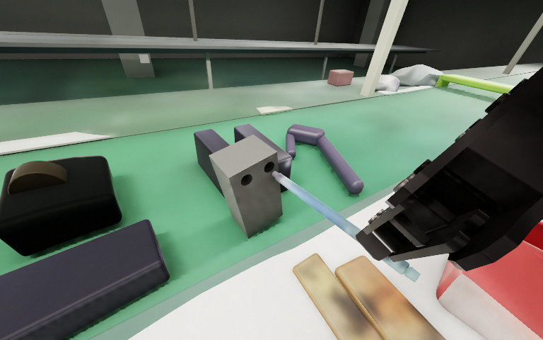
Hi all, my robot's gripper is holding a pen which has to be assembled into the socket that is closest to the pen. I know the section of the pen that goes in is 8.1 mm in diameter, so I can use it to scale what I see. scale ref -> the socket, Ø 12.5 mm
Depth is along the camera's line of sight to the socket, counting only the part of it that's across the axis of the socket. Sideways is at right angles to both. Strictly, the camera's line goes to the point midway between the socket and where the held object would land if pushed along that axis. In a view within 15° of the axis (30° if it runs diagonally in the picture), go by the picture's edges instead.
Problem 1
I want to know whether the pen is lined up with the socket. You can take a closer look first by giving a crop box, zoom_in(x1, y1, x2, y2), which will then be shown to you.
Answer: zoom_in(230, 120, 330, 220)
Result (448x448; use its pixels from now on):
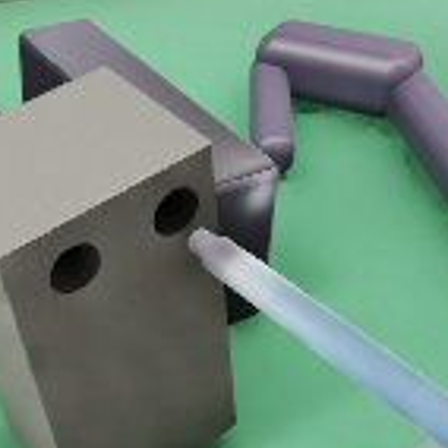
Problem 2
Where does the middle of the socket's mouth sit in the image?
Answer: (176, 211)
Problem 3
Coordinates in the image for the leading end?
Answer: (198, 240)
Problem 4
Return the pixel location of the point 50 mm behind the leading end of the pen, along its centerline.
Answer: (359, 357)
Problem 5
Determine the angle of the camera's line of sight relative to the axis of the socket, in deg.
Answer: 50.1°
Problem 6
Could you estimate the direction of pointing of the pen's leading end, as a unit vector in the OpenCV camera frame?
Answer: [-0.59, -0.42, 0.69]
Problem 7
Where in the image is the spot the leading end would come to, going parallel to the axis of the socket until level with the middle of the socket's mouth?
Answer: (186, 230)
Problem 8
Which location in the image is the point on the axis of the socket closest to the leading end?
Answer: (188, 221)
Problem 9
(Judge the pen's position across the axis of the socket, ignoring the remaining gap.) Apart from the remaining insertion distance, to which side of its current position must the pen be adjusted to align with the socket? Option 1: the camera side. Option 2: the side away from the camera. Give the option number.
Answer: 1
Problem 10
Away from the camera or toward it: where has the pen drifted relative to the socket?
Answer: Away from it
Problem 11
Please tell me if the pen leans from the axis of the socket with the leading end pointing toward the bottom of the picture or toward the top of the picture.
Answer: Down
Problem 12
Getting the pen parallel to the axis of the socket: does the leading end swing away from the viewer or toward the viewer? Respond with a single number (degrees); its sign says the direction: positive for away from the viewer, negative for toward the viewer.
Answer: -4.8
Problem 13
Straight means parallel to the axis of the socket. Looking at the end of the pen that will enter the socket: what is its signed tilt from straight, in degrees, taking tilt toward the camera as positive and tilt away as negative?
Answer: -4.8°
